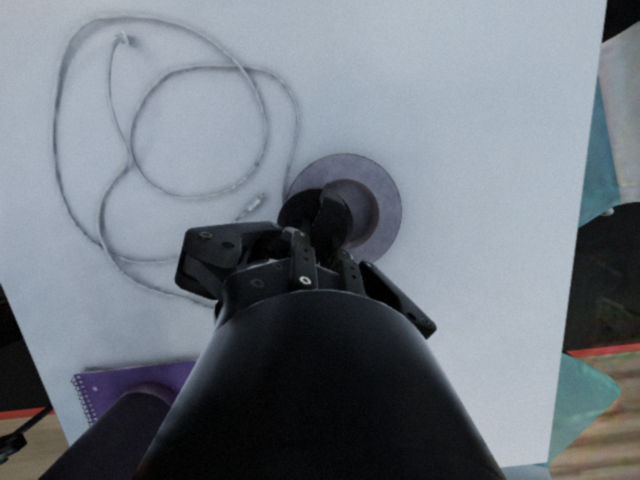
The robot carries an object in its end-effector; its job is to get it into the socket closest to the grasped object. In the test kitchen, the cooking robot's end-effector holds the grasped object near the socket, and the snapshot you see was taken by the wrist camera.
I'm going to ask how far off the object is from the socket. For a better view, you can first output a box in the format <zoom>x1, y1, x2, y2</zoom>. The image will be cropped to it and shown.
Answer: <zoom>210, 130, 400, 320</zoom>
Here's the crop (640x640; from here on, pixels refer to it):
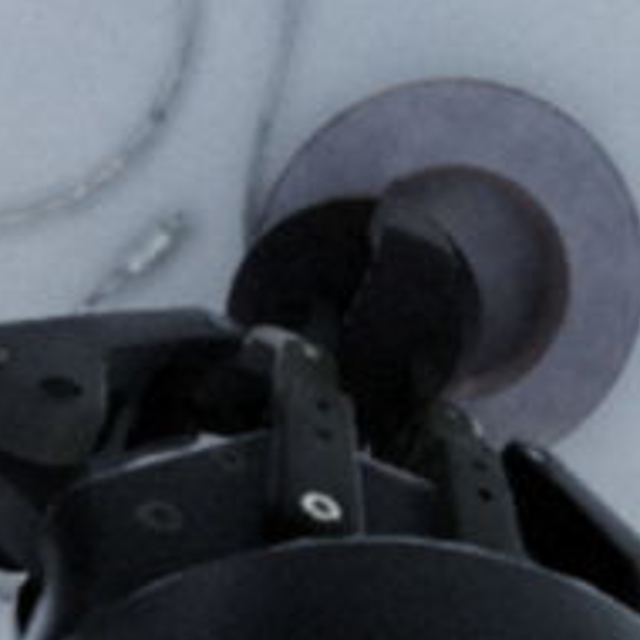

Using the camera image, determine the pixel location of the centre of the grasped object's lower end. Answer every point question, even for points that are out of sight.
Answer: (354, 315)

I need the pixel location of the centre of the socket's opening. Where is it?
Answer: (449, 289)

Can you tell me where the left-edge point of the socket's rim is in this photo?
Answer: (328, 289)

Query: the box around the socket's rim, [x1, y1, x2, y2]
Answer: [328, 165, 569, 404]

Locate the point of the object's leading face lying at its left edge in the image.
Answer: (230, 315)

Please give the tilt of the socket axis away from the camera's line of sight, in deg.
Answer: 9°

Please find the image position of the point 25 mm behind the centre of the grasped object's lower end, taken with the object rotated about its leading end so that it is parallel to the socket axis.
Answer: (354, 325)

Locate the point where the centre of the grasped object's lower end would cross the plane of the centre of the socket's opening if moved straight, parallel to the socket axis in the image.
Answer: (354, 312)

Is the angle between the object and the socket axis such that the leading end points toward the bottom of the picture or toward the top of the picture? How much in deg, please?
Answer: Up, 11°

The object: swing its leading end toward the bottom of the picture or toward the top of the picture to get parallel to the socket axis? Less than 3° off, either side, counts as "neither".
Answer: Down

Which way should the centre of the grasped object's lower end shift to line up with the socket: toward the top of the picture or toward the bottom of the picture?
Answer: Up

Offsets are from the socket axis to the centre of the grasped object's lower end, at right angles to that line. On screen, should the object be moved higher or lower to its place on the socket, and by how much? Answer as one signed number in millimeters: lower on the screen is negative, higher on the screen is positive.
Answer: +8 mm
